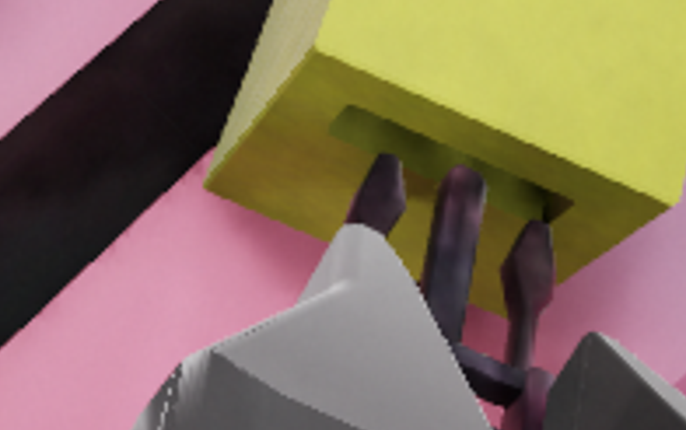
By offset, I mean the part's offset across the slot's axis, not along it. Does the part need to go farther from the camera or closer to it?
Farther from the camera, by 2 mm.
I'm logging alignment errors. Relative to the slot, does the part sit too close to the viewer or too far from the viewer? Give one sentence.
It sits too close to the viewer.
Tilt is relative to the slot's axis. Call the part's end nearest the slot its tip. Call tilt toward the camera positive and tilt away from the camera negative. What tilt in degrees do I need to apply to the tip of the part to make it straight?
+16.1°
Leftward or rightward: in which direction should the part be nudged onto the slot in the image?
Leftward
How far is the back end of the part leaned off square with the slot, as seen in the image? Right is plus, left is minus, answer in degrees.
4.4°
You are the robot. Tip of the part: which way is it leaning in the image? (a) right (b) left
b
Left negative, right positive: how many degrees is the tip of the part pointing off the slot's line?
-4.4°
